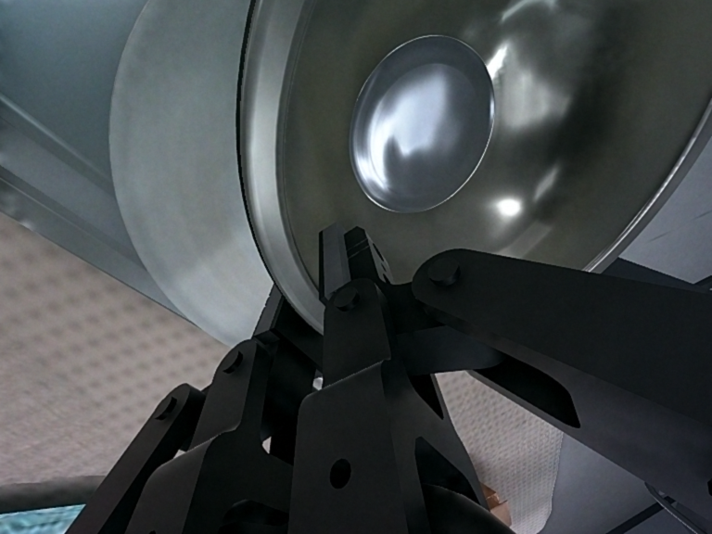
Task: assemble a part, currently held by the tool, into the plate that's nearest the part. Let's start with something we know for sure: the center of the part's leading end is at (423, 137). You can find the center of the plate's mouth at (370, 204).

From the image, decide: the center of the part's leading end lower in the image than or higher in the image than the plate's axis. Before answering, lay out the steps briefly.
Leading end at (423, 137), plate at (370, 204)
Gap along the axis ≈ 6.1 mm
Pushed straight in, it lands at (416, 136)
Its miss has a component of 78.9 px up in the image
Scale that way ≈ 2.5 px/mm
Offset = 78.9 / 2.5 = 31.6 mm
So: higher

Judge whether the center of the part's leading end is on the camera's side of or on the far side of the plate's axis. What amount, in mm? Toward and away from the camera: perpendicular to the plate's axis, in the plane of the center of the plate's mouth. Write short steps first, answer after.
Leading end at (423, 137), plate at (370, 204)
Gap along the axis ≈ 6.1 mm
Pushed straight in, it lands at (416, 136)
Its miss has a component of 22.5 px away from the camera
Scale that way ≈ 2.13 px/mm
Offset = 22.5 / 2.13 = 10.6 mm
So: 10.6 mm to the far side

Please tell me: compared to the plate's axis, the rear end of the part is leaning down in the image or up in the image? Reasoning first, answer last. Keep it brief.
Leading end at (423, 137)
50 mm back along its center line: (520, 173)
If it were straight, that would be at (524, 142)
The difference has a component of 29.1 px down in the image
At about 4.47 px/mm, that's 29.1 / 4.47 = 6.5 mm
Its rear end leans asin(6.5 / 50) = 7° that way, so its leading end points up in the image
So: down

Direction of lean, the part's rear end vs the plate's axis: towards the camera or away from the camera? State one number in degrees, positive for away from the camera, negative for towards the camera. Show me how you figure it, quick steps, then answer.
Leading end at (423, 137)
50 mm back along its center line: (520, 173)
If it were straight, that would be at (524, 142)
The difference has a component of 11.1 px away from the camera
At about 2.97 px/mm, that's 11.1 / 2.97 = 3.7 mm
Its rear end leans asin(3.7 / 50) = 4° that way, so its leading end points towards the camera
So: +4

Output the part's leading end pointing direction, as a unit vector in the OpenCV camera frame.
[-0.32, -0.54, 0.78]

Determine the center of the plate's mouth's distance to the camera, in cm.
12.9 cm

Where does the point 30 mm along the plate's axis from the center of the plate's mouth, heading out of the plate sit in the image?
(399, 224)

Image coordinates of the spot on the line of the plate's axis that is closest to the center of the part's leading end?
(375, 208)
